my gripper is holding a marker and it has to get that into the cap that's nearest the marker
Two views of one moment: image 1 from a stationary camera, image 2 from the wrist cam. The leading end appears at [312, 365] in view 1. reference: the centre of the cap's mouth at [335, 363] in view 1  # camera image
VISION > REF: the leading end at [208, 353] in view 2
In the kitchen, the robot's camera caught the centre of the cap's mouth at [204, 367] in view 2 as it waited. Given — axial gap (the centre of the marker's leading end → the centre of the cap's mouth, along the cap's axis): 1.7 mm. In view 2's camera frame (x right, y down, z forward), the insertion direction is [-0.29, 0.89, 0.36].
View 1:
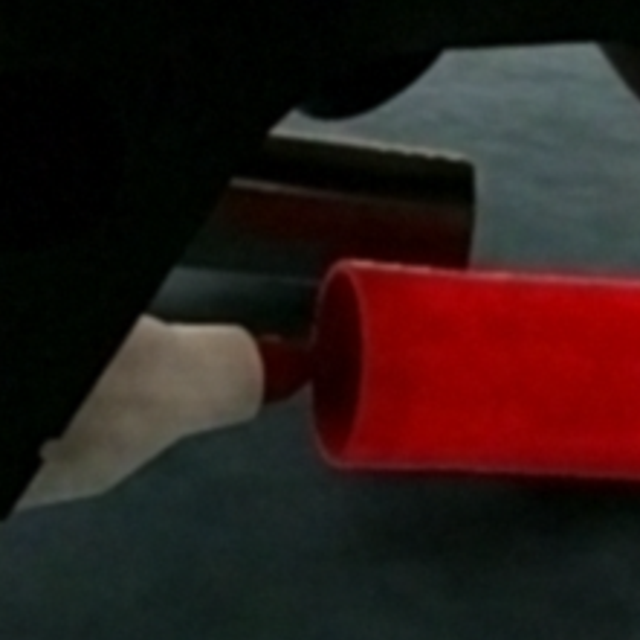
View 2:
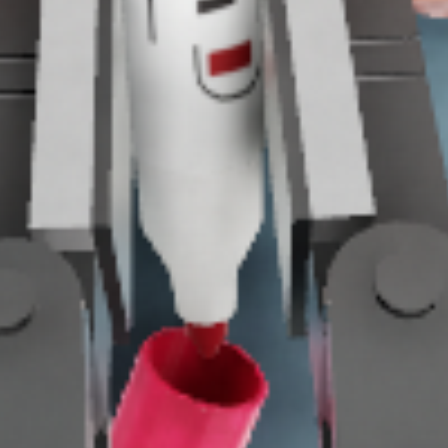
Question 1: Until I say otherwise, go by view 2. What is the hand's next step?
Swing the marker's back end 20° right and 6° away from the camera, pivoting on its leading end. Then slide it straight in.
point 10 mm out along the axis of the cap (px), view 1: [194, 355]
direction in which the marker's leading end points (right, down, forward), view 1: [0.75, -0.15, 0.64]
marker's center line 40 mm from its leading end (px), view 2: [191, 18]
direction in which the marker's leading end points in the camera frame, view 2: [0.06, 0.92, 0.38]
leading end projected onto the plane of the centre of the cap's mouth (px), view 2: [203, 366]
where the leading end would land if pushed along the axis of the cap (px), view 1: [335, 367]
